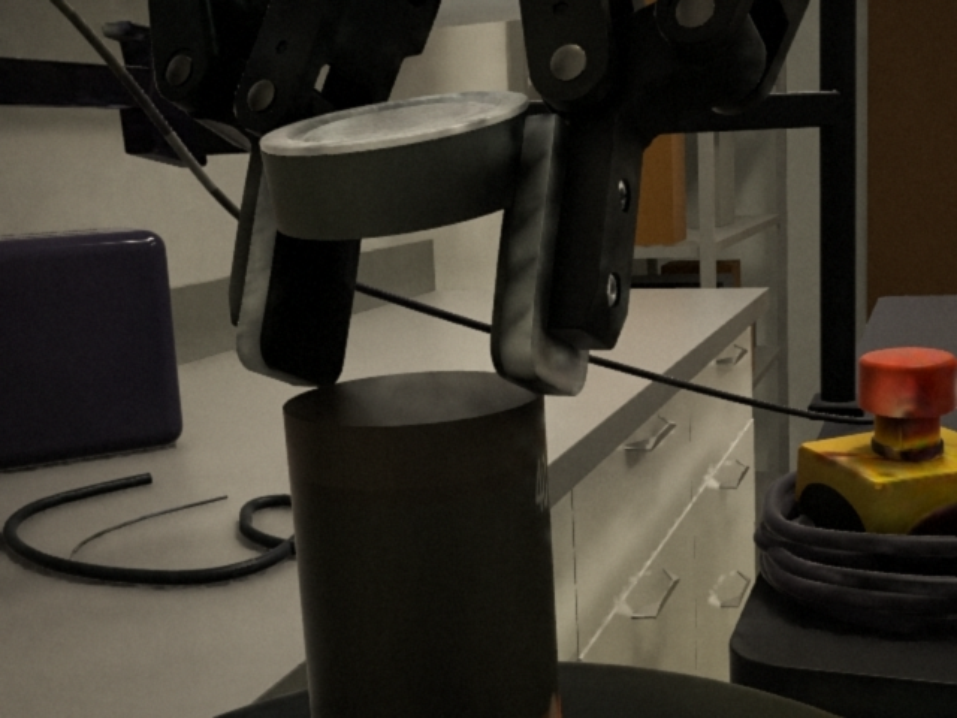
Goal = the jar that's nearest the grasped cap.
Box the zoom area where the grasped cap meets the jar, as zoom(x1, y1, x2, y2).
zoom(140, 90, 670, 620)
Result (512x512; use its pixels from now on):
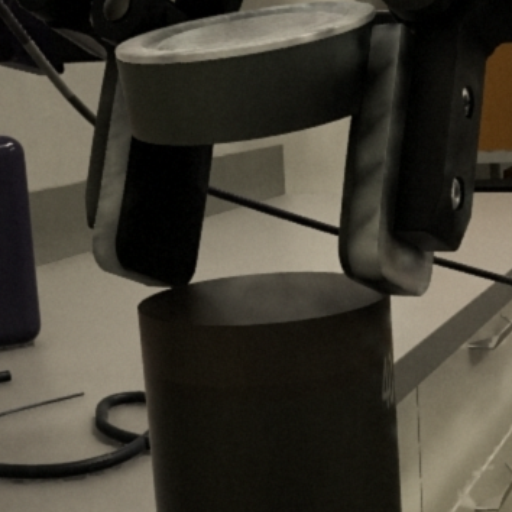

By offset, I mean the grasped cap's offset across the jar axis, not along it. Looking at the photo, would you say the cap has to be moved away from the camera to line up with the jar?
No

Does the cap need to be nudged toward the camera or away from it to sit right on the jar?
Toward it

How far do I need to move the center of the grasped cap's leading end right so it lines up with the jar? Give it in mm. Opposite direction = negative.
-1.0

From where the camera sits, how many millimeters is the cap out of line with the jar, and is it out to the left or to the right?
1.0 mm, to the right

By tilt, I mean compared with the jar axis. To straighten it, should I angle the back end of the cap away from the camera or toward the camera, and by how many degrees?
Away from the camera, 10 degrees

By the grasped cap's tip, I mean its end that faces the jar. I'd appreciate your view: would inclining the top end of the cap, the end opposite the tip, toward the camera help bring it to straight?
No

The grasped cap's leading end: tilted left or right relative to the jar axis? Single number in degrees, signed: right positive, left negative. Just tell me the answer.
+6
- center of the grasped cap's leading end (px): (259, 108)
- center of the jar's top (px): (264, 294)
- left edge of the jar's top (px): (136, 302)
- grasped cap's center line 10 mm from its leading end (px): (248, 45)
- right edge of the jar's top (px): (390, 286)
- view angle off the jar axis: 79 degrees
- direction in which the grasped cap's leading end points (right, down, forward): [0.15, 0.93, 0.34]
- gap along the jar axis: 29.4 mm
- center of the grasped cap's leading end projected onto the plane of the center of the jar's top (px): (270, 291)
